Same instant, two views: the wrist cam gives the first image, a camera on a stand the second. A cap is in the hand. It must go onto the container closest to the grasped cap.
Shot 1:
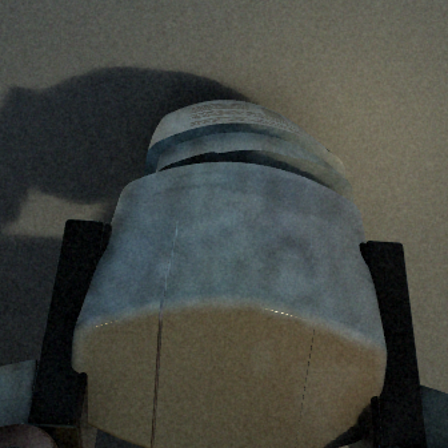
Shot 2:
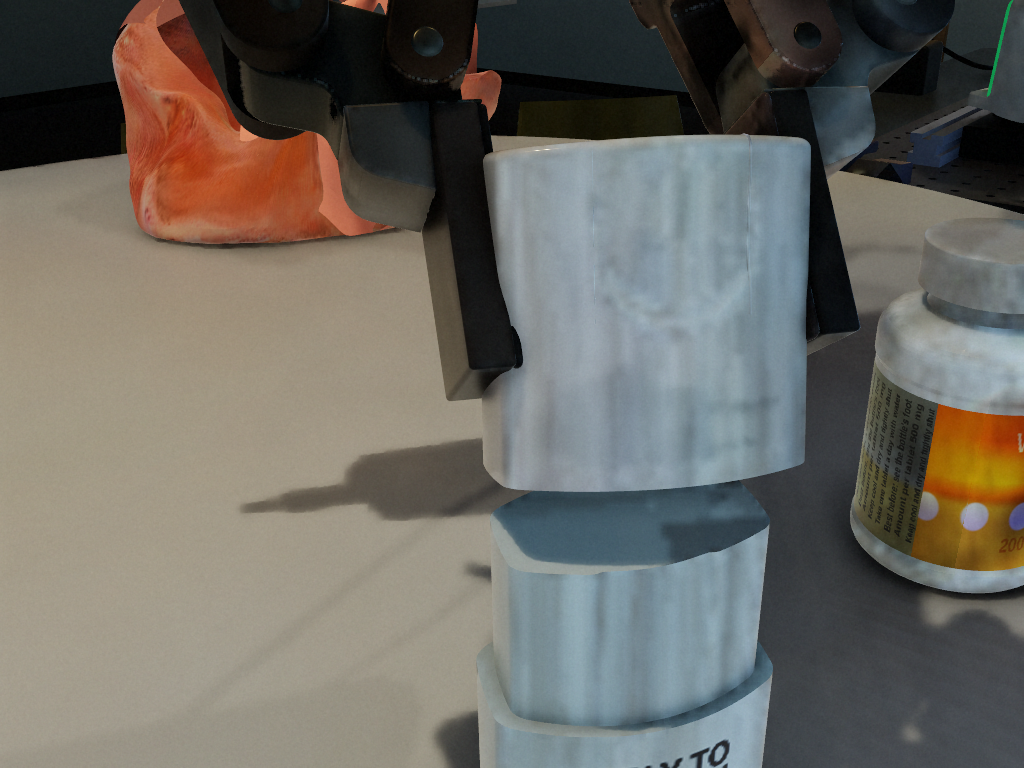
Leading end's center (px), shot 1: [238, 235]
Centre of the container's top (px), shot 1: [252, 214]
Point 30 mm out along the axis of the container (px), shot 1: [265, 251]
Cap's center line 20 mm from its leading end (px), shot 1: [236, 293]
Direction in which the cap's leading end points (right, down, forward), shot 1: [0.01, -0.45, 0.89]
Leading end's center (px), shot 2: [641, 463]
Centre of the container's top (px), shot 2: [628, 515]
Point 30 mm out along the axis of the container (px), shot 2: [634, 324]
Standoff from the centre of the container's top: 6.7 mm
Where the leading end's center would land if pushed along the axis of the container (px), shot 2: [640, 502]
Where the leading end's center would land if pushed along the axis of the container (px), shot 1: [236, 228]
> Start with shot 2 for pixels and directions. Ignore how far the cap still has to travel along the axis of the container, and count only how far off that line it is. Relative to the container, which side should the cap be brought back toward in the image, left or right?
Left
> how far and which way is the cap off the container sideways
1.7 mm right
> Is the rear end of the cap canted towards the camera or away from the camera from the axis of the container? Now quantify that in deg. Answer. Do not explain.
Away, 16 degrees
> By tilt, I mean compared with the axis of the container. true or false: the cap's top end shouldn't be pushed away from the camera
true
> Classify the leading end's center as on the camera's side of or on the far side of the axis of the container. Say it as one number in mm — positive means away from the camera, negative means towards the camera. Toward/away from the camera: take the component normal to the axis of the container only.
3.7
